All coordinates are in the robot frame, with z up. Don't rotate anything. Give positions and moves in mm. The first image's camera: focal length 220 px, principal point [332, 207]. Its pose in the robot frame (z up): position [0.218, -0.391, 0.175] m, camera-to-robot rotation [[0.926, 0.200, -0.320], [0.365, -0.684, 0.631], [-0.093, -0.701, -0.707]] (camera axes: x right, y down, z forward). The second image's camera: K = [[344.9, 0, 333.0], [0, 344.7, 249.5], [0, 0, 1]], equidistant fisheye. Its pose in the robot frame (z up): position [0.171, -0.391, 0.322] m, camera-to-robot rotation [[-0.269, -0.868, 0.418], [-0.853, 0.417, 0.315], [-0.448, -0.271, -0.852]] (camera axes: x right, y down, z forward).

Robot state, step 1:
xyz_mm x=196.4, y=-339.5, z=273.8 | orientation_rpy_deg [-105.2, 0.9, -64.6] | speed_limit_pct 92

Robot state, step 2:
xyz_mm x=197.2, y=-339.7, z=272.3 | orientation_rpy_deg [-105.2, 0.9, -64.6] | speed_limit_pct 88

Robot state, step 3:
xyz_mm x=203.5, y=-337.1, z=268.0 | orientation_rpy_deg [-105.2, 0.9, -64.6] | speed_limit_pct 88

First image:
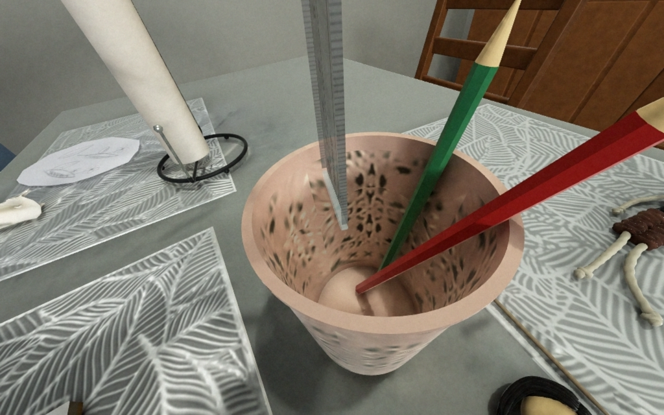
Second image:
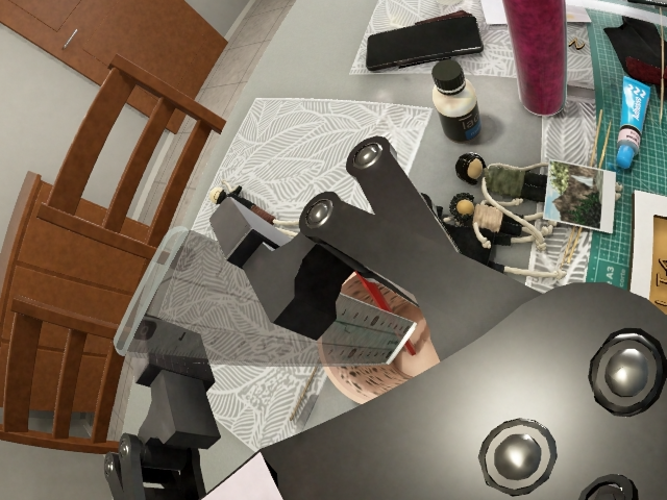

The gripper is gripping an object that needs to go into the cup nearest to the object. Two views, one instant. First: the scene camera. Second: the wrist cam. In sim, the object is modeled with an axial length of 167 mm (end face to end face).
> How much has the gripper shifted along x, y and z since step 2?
x=6.3, y=2.6, z=-4.3
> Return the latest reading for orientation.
[-105.2, 0.9, -64.6]
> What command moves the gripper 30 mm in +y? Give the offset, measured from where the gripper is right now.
x=0.0, y=30.0, z=0.0
